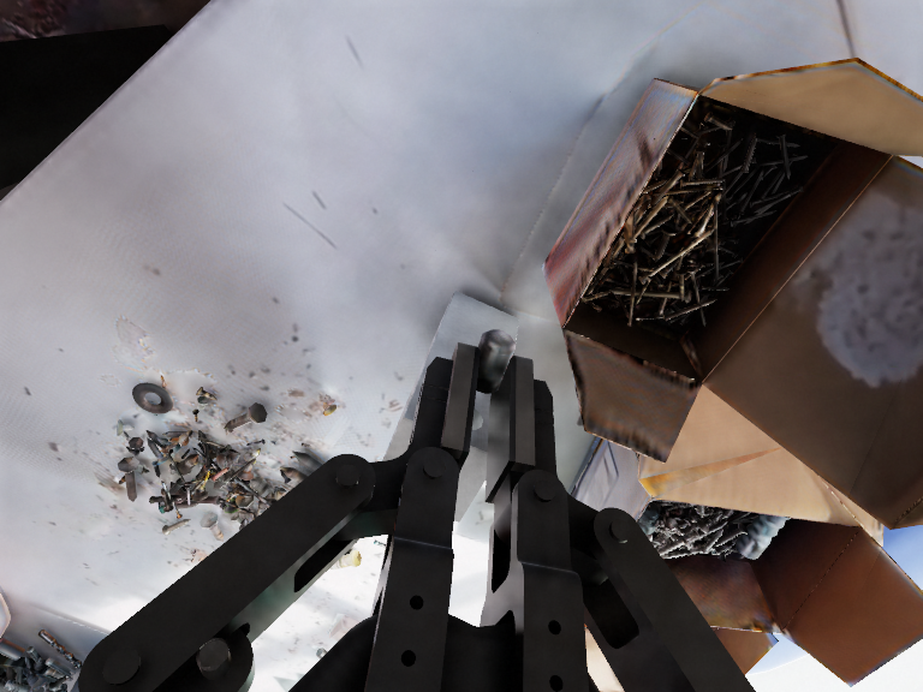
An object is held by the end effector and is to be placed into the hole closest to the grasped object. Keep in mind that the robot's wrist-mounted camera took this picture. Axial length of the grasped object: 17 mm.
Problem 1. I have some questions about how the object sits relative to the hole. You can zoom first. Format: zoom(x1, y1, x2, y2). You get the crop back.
zoom(380, 310, 560, 490)
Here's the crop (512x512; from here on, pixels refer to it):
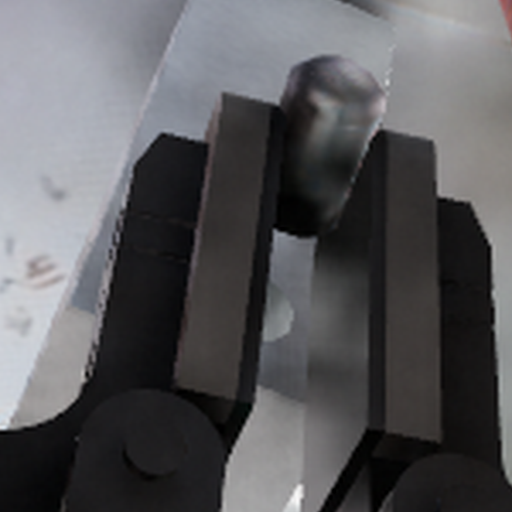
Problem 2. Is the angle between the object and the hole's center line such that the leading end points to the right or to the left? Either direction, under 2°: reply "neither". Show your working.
Leading end at (295, 203)
10 mm back along its center line: (321, 132)
If it were straight, that would be at (333, 131)
The difference has a component of 10.6 px to the left
At about 9.88 px/mm, that's 10.6 / 9.88 = 1.1 mm
Its back end leans asin(1.1 / 10) = 6° that way, so its leading end points to the right
Answer: Right
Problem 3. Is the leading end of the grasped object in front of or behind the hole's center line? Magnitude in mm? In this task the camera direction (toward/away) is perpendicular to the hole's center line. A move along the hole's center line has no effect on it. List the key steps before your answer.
Leading end at (295, 203), hole at (241, 300)
Gap along the axis ≈ 16.8 mm
Pushed straight in, it lands at (235, 315)
Its miss has a component of 15.6 px toward the viewer
Scale that way ≈ 5.58 px/mm
Offset = 15.6 / 5.58 = 2.8 mm
Answer: 2.8 mm in front
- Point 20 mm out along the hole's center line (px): (312, 167)
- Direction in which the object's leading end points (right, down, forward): [-0.24, 0.76, 0.60]
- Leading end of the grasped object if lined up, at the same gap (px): (300, 190)
